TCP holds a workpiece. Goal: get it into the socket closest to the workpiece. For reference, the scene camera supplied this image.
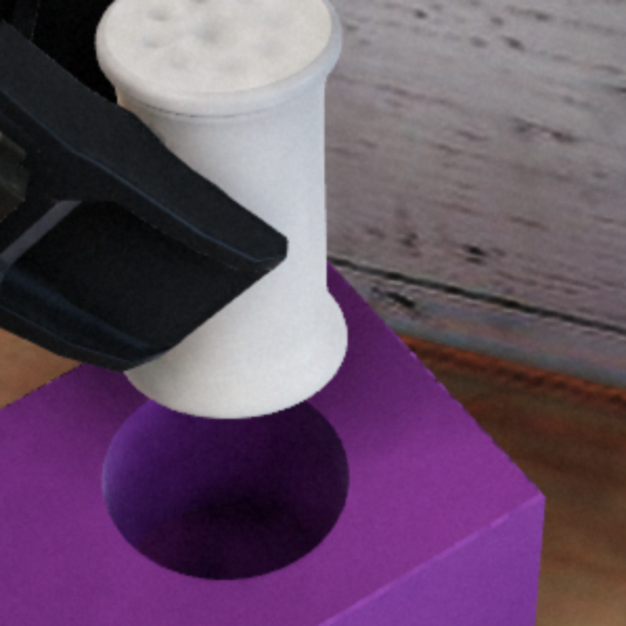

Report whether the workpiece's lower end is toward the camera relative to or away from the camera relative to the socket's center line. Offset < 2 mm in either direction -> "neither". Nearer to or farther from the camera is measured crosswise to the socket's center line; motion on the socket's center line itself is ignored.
Away

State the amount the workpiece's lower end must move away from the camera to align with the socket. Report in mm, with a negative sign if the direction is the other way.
-9.5

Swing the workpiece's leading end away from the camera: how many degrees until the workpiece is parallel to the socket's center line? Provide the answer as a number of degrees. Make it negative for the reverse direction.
13.5

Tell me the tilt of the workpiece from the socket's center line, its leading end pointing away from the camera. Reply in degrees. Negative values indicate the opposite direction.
-13.5
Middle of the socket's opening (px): [225, 476]
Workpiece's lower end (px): [231, 348]
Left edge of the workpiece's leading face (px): [116, 353]
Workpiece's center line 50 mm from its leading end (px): [218, 32]
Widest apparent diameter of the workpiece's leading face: 230 px
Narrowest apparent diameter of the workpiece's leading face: 145 px
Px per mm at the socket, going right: 7.5
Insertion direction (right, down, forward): [0.05, 0.63, 0.78]
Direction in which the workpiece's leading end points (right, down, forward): [0.06, 0.79, 0.61]
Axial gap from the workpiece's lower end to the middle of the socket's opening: 15.5 mm
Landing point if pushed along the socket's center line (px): [234, 418]
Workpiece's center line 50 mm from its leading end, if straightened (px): [222, 96]
